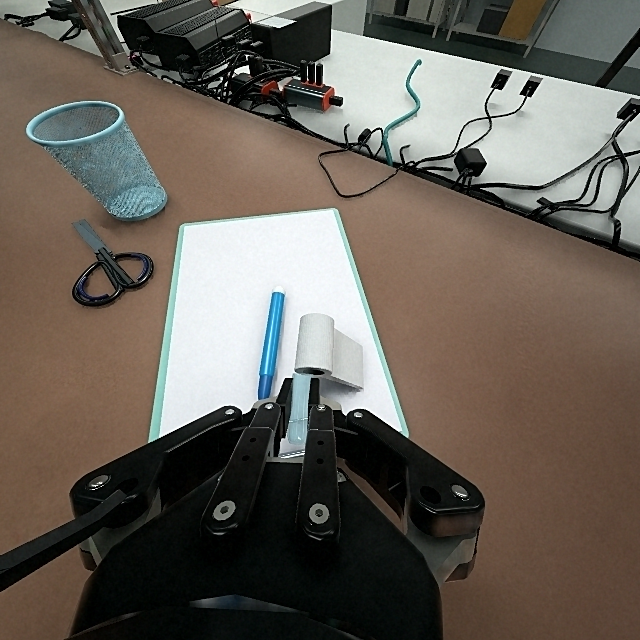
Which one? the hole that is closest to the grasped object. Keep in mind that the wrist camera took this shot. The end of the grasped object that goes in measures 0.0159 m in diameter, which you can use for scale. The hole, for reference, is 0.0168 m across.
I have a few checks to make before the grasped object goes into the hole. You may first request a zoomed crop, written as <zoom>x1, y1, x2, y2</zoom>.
<zoom>230, 360, 370, 500</zoom>
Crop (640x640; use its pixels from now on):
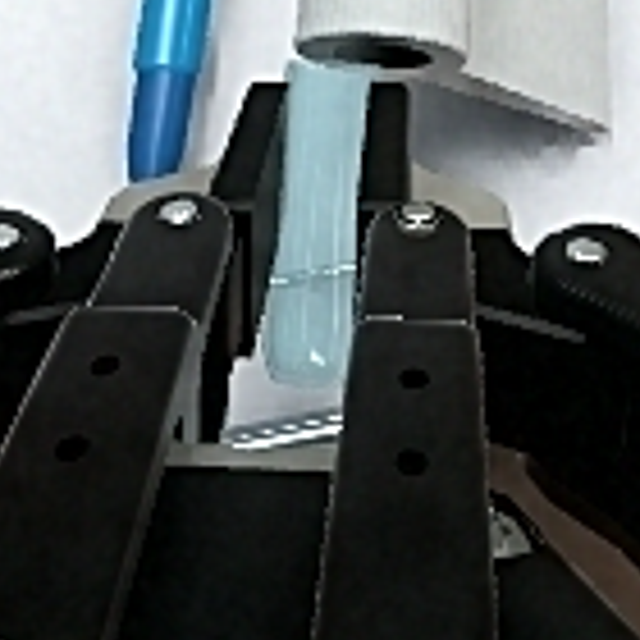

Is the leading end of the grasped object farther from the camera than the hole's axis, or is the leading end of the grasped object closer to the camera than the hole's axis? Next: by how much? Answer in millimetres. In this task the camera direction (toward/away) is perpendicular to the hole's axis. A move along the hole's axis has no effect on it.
Can't tell exactly from this view: probably between 7.0 mm closer and 7.0 mm farther. A closer look or another angle would help.

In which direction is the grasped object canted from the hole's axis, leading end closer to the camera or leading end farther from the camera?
closer

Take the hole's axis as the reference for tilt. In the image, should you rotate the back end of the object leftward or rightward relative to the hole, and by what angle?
Leftward, 2°

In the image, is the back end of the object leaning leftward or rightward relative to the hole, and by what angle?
Rightward, 2°
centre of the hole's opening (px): [380, 56]
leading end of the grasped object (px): [334, 65]
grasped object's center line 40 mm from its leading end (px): [316, 341]
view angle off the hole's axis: 77°
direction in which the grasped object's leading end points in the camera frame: [0.05, -0.95, 0.32]
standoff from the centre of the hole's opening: 2.0 mm
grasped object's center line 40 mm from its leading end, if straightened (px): [307, 344]
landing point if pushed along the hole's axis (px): [336, 52]
